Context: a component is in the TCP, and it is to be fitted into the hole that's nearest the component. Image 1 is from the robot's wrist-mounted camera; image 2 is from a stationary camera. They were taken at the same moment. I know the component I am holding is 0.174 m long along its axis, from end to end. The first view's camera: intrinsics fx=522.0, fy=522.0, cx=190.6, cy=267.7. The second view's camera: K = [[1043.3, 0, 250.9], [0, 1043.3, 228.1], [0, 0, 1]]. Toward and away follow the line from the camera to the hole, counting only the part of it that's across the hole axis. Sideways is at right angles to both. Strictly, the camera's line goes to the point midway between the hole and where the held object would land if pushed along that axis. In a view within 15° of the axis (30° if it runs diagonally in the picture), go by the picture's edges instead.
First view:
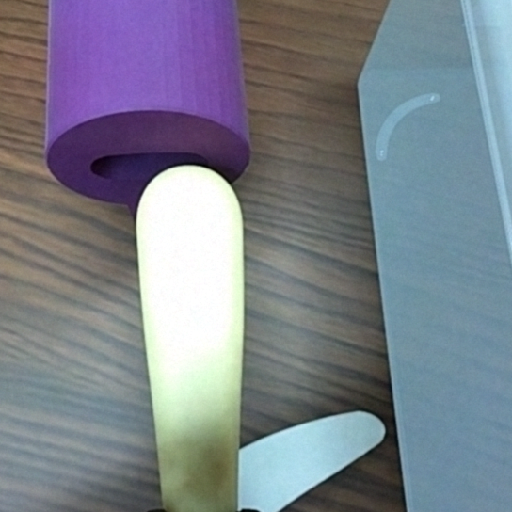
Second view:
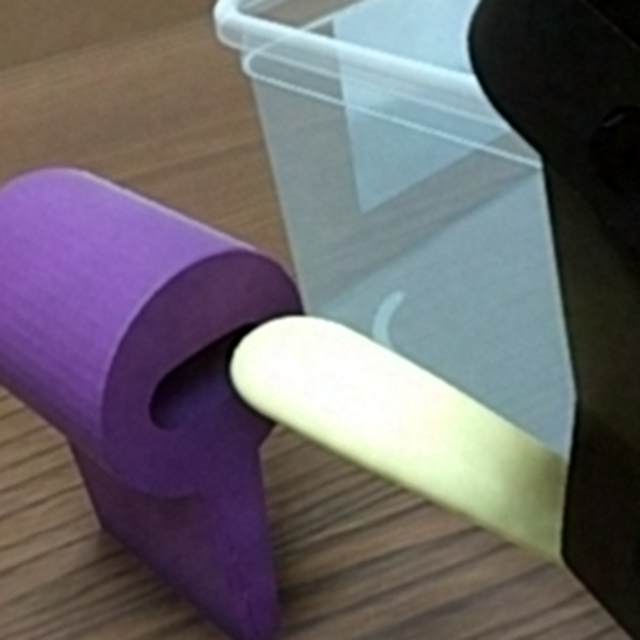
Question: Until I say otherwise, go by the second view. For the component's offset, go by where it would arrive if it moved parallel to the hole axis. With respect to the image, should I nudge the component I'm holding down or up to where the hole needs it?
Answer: down
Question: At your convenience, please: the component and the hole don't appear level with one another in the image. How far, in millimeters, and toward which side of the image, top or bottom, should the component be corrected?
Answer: Toward the bottom, 8.7 mm
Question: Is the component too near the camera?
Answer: No
